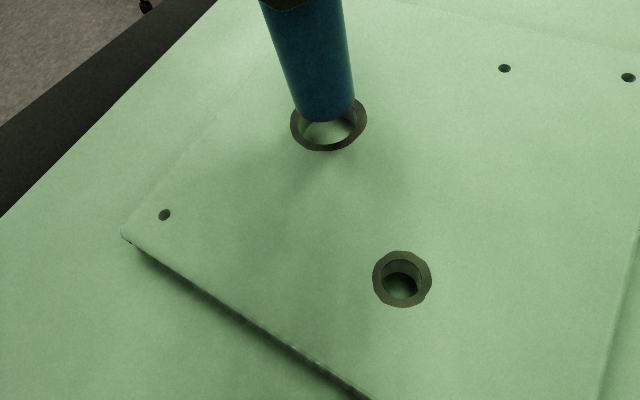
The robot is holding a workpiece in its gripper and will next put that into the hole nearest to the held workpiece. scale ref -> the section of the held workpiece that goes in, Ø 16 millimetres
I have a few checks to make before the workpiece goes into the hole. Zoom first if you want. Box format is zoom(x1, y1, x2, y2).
zoom(250, 0, 510, 260)
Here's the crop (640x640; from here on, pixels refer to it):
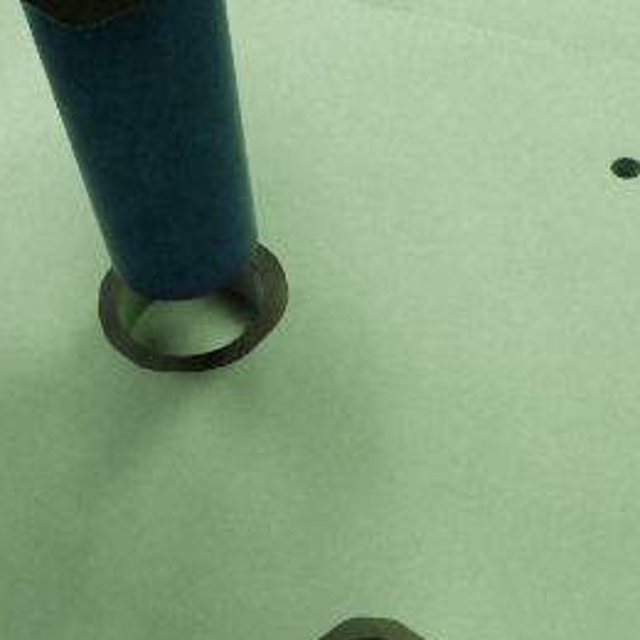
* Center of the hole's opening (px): (189, 295)
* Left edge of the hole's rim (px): (116, 310)

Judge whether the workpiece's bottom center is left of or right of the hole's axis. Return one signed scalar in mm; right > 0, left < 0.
0

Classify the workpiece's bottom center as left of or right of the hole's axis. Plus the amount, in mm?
0 mm
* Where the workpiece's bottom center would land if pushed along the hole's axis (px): (193, 297)
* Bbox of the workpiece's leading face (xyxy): [112, 191, 258, 305]
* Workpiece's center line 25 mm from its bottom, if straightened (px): (144, 33)
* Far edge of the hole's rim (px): (179, 241)
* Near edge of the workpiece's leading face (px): (195, 302)
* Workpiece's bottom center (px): (184, 246)

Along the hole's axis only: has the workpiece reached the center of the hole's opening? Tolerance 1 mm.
No
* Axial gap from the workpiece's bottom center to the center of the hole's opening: 8 mm
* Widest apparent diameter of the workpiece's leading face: 149 px
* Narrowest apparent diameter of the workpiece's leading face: 109 px

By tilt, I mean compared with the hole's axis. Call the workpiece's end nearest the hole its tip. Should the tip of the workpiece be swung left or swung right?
It should be swung left.

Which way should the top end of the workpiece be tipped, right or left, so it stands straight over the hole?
It should be tipped right.
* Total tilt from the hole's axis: 2°
